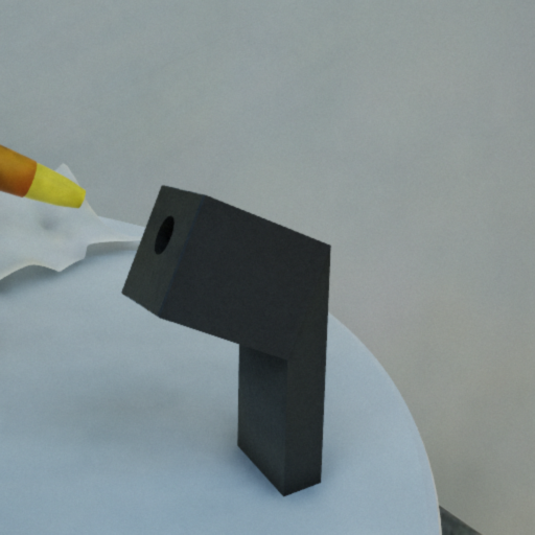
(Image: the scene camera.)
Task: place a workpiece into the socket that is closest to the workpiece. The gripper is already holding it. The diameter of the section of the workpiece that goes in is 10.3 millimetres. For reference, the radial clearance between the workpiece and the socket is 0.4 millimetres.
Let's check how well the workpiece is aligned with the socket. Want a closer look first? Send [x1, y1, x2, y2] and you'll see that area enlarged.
[0, 120, 220, 340]
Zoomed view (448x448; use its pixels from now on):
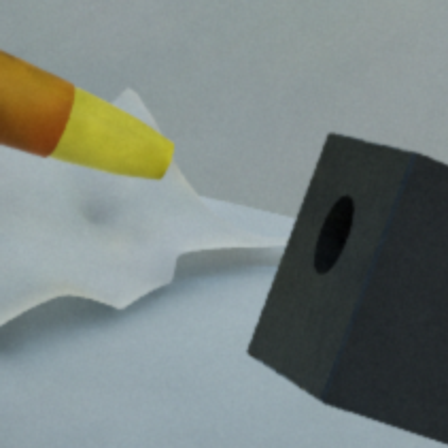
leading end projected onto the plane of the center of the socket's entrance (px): (329, 223)
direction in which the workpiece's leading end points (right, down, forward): [0.84, 0.32, 0.43]
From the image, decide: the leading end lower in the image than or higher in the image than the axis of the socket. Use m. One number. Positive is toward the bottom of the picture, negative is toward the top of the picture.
-0.001
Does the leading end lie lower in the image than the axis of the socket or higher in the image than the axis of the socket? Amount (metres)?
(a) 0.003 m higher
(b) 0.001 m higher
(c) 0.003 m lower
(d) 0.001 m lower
b
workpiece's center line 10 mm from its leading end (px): (95, 134)
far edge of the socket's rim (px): (320, 229)
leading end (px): (169, 162)
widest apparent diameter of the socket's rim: 85 px
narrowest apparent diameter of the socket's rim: 28 px
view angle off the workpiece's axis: 76 degrees
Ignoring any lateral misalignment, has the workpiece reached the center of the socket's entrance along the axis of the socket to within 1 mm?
no
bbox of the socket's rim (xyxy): [314, 194, 353, 275]
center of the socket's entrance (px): (333, 234)
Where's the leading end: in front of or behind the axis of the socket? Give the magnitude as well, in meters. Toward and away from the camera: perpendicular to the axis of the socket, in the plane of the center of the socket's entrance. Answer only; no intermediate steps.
0.003 m behind
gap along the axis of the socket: 0.023 m
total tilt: 0 degrees
